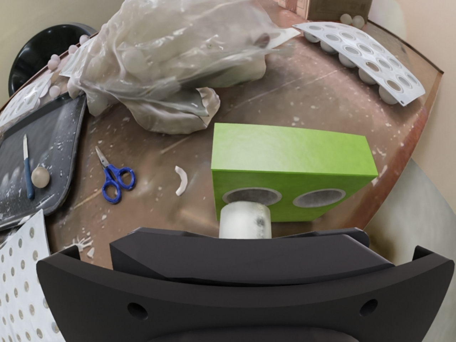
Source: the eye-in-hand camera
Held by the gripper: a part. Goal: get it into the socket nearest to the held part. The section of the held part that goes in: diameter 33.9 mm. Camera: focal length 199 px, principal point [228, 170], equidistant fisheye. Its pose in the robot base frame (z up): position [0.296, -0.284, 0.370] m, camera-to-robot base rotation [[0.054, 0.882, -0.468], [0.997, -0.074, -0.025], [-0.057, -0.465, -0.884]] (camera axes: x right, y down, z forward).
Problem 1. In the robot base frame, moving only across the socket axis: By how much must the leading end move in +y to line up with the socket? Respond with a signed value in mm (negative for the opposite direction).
4.4
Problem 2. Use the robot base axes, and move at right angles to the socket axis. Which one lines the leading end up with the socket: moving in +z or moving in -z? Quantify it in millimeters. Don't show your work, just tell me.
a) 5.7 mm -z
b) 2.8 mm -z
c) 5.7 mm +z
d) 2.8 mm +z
c
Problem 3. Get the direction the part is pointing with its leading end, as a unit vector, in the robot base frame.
[-0.98, 0.09, -0.18]
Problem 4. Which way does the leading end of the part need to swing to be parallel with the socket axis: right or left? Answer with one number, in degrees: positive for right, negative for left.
0
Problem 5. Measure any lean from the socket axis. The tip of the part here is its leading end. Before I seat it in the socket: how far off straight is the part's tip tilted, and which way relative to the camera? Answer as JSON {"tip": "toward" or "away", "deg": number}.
{"tip": "away", "deg": 10}
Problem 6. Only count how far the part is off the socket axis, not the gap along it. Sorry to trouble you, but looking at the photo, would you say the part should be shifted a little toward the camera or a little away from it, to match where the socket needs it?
toward
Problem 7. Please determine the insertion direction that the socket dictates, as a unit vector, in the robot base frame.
[-1.00, 0.08, 0.00]
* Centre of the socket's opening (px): [252, 198]
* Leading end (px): [245, 211]
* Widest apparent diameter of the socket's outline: 51 px
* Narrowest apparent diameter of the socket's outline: 17 px
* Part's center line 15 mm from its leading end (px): [245, 231]
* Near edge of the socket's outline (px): [252, 188]
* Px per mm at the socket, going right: 1.5
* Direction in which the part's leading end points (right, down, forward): [0.05, -0.79, 0.61]
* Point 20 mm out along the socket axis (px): [252, 227]
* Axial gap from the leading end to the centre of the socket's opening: 7.2 mm
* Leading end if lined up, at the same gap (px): [252, 208]
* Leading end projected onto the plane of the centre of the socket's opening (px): [245, 201]
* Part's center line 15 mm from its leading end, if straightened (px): [245, 232]
